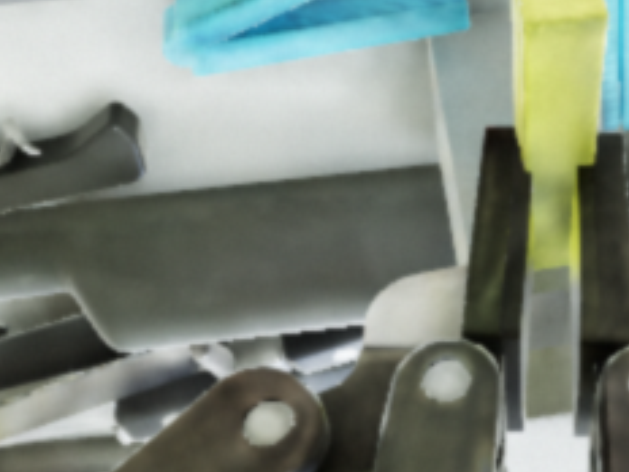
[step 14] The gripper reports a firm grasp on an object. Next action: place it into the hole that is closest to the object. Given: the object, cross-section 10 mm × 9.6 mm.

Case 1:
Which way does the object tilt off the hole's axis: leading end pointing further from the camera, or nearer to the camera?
Further

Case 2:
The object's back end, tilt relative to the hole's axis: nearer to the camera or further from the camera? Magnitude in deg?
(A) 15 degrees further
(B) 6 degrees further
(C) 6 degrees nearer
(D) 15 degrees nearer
C

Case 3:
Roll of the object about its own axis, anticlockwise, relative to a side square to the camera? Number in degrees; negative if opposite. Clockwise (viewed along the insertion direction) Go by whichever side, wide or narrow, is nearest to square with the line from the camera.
+12

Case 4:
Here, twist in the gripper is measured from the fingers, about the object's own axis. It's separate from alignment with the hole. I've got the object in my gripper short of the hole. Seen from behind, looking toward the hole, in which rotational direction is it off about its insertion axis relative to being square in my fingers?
Counter-clockwise

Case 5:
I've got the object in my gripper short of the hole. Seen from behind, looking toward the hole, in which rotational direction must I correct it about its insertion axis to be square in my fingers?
Clockwise

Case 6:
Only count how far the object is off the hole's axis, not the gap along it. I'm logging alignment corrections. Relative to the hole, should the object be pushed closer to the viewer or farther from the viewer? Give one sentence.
It should be pushed closer to the viewer.

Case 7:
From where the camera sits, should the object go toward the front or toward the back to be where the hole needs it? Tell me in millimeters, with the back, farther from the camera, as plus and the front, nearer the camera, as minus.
-7.0 mm
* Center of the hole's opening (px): (544, 319)
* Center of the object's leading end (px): (549, 245)
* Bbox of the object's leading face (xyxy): [516, 216, 584, 275]
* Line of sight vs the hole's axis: 31 degrees
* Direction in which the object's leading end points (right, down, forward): [0.01, 0.54, 0.84]

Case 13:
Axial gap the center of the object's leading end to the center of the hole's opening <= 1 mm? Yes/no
No
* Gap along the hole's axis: 11.8 mm
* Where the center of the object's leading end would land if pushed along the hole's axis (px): (547, 285)
